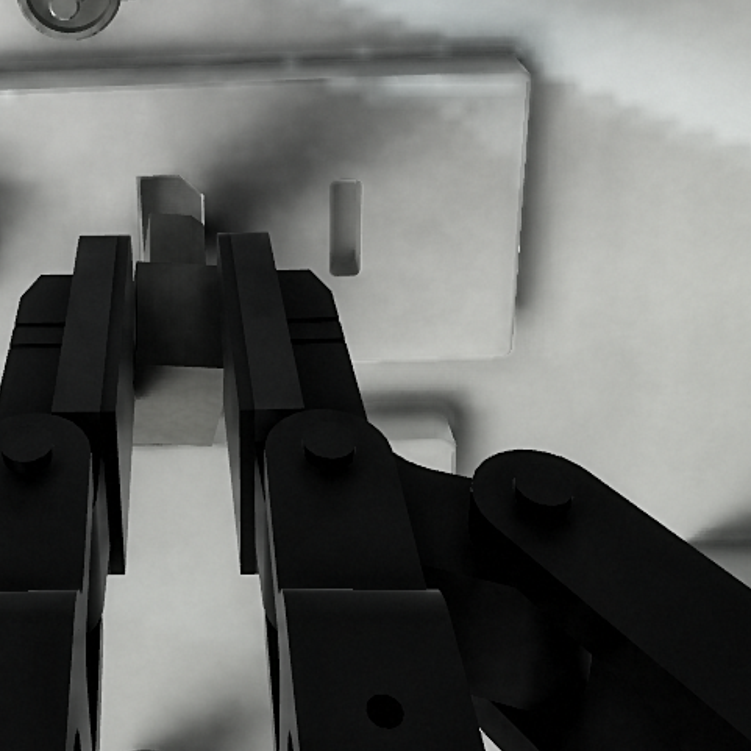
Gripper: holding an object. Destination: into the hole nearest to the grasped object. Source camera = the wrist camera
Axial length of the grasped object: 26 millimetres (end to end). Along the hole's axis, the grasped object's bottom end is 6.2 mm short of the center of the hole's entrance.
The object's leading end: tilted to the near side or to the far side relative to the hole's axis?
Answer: Near side

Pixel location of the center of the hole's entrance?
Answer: (171, 229)

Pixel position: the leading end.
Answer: (172, 248)

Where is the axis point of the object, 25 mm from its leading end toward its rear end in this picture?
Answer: (175, 402)

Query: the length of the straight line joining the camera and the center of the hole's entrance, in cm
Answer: 17.5 cm

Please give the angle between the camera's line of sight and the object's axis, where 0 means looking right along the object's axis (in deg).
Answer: 54°

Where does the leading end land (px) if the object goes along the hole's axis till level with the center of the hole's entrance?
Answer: (171, 228)

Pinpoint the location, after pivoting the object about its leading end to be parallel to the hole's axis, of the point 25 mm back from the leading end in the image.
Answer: (174, 345)
